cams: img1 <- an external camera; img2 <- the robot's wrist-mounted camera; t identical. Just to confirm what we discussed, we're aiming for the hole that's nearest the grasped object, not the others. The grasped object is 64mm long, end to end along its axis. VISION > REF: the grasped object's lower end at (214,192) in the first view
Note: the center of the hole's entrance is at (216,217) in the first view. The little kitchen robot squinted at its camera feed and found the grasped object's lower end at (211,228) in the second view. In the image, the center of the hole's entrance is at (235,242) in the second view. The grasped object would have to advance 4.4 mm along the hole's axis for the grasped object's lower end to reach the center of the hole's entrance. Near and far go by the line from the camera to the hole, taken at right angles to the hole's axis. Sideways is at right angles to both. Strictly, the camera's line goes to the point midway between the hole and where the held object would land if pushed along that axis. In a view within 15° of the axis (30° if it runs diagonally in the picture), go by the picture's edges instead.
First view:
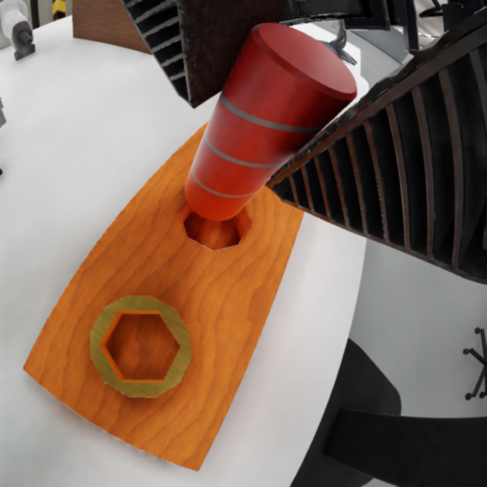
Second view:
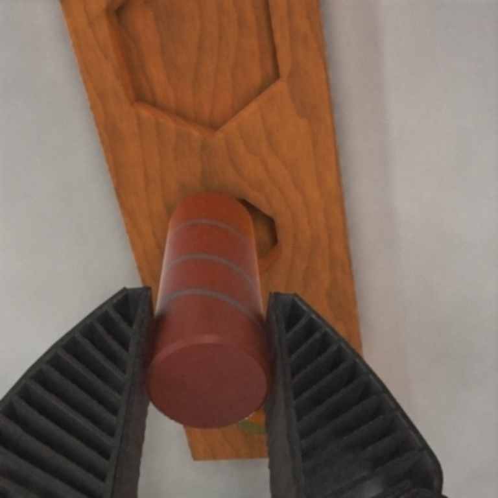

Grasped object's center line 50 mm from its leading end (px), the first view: (277,98)
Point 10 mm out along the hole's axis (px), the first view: (221,202)
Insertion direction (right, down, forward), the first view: [-0.28, 0.43, 0.86]
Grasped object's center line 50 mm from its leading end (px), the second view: (209,340)
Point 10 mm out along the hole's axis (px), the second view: (229,256)
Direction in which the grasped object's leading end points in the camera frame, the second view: [-0.05, -0.50, 0.86]
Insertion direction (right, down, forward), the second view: [0.14, -0.42, 0.90]
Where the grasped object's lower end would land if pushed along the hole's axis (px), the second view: (214,223)
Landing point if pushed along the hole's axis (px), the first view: (212,199)
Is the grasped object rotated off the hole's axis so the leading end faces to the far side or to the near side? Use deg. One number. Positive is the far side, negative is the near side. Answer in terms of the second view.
-1
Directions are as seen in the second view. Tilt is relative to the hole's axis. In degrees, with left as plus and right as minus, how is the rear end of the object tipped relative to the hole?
-12°
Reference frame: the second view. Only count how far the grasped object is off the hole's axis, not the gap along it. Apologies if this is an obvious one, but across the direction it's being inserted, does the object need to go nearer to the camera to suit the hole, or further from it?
further
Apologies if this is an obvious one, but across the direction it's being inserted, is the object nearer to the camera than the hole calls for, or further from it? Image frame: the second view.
nearer
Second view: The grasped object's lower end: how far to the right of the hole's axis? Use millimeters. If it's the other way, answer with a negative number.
-7.9
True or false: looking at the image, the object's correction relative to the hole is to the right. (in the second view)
True
